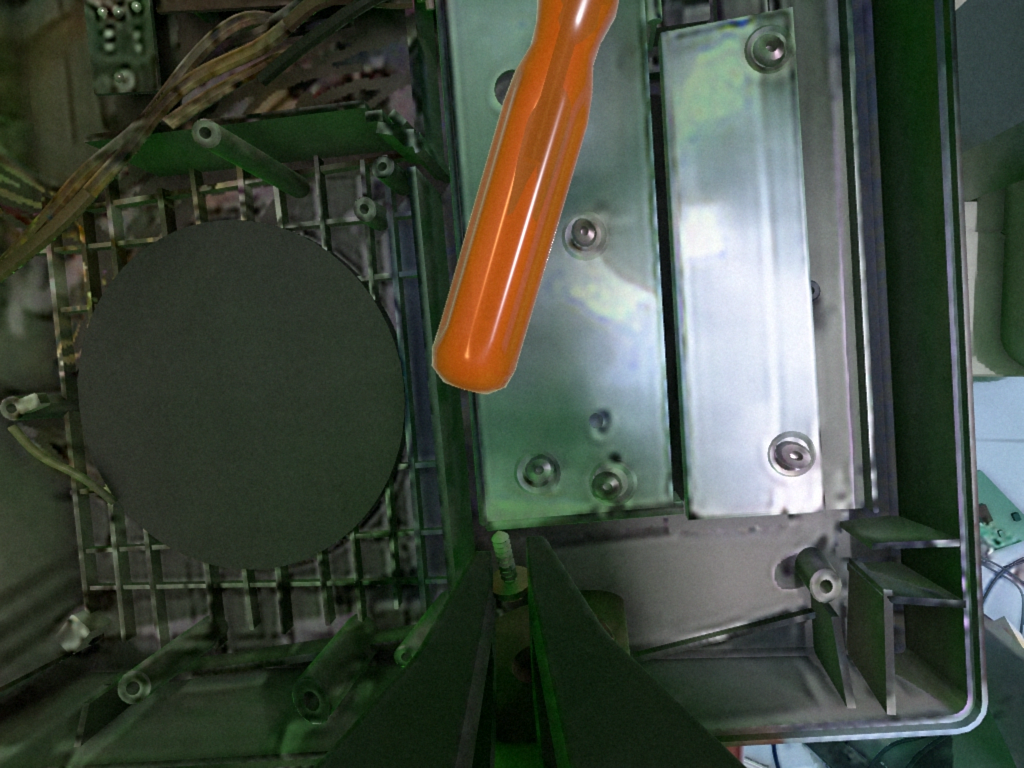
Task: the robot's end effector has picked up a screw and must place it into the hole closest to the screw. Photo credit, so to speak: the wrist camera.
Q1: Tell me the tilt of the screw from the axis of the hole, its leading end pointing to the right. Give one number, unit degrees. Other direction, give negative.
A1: -5

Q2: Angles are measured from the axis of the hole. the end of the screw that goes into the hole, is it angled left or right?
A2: left

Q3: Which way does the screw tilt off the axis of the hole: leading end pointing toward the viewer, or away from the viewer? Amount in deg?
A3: 1° toward

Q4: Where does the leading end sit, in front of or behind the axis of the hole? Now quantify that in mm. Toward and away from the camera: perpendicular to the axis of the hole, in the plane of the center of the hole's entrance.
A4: 4 mm behind

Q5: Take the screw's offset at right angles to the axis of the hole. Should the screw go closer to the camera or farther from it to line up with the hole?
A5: Closer
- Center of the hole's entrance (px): (534, 662)
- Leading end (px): (512, 591)
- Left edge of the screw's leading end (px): (491, 598)
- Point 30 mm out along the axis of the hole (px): (485, 528)
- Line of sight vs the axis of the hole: 45°
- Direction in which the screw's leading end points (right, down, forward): [0.19, 0.91, 0.36]
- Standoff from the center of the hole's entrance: 13 mm
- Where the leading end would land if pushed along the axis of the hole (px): (532, 645)
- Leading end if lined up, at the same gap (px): (514, 607)
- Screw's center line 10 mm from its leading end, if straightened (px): (496, 547)
